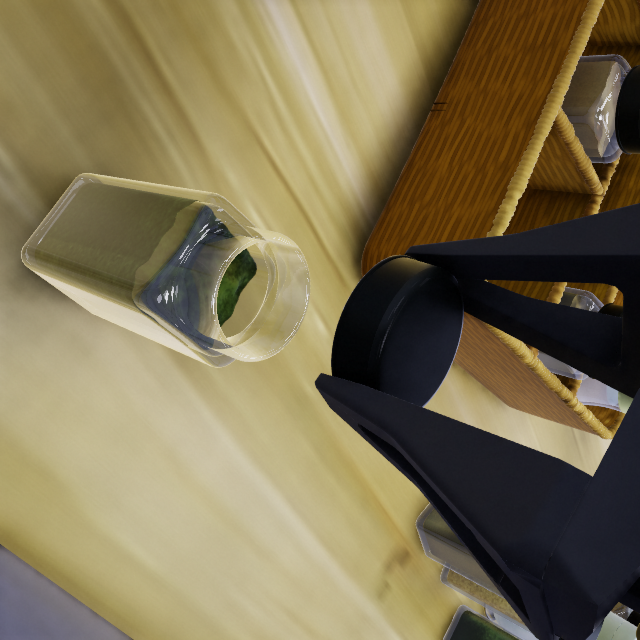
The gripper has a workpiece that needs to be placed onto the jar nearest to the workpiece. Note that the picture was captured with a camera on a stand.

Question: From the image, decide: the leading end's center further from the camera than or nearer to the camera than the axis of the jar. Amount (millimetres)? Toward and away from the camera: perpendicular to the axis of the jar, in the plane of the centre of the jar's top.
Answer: 19 mm further
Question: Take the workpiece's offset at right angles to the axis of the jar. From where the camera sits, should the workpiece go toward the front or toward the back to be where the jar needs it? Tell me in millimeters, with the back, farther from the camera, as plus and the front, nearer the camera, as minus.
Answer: -19 mm
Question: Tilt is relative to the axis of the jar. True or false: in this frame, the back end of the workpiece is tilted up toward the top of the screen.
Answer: False
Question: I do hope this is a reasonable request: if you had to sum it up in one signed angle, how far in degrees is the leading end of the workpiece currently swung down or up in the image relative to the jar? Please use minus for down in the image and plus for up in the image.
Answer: +4°
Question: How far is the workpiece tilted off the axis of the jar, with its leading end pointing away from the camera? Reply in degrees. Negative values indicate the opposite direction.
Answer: -6
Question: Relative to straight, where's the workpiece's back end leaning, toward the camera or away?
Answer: It's leaning away from the camera.
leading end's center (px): (382, 331)
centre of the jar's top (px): (265, 297)
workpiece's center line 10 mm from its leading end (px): (412, 343)
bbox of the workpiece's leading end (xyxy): [330, 254, 426, 406]
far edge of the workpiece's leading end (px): (418, 341)
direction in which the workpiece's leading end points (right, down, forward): [-0.75, -0.30, 0.59]
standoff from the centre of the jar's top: 29 mm
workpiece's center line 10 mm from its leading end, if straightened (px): (411, 340)
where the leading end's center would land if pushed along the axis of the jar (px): (309, 310)
